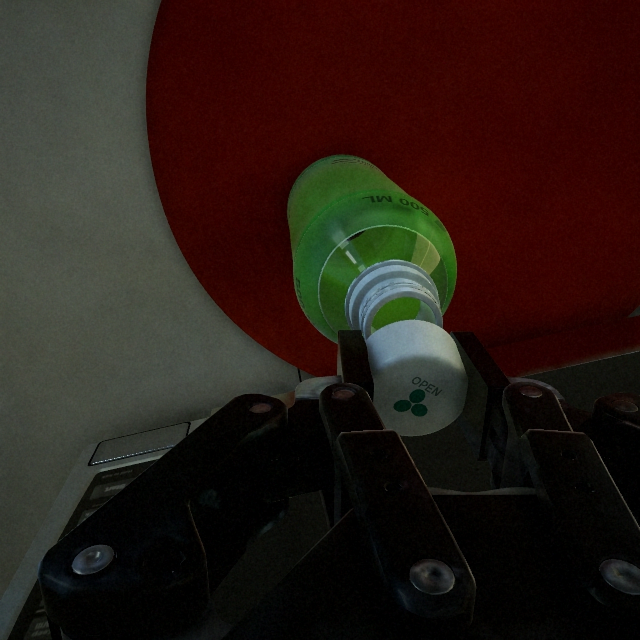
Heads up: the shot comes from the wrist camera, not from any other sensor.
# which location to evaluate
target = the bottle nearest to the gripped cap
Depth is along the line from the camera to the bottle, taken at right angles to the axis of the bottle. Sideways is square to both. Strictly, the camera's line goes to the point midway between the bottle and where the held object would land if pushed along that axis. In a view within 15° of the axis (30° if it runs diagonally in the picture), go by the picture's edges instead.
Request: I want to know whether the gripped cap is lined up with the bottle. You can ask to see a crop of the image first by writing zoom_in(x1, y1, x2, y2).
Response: zoom_in(260, 240, 470, 450)
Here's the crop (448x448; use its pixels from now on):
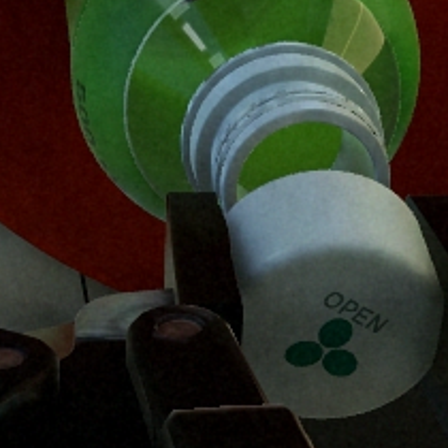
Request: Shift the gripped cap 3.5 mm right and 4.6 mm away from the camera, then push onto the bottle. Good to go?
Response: No. That move goes the wrong way. Swing the gripped cap's back end 7.8° right and 7.9° towards the camera, pivoting on its leading end. Move the gripped cap 3.5 mm right and 4.6 mm towards the camera. Then slide it straight on.
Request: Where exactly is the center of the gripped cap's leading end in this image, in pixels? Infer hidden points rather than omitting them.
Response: [313, 256]
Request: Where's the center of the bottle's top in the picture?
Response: [307, 189]
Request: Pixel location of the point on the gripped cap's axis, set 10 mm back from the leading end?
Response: [323, 301]
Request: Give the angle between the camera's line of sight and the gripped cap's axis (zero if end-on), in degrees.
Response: 37.4°
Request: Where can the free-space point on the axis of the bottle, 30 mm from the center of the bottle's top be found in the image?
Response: [356, 282]
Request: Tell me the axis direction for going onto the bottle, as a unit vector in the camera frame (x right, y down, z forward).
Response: [-0.07, -0.37, 0.93]
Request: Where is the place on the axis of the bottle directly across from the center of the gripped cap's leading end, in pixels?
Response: [323, 219]
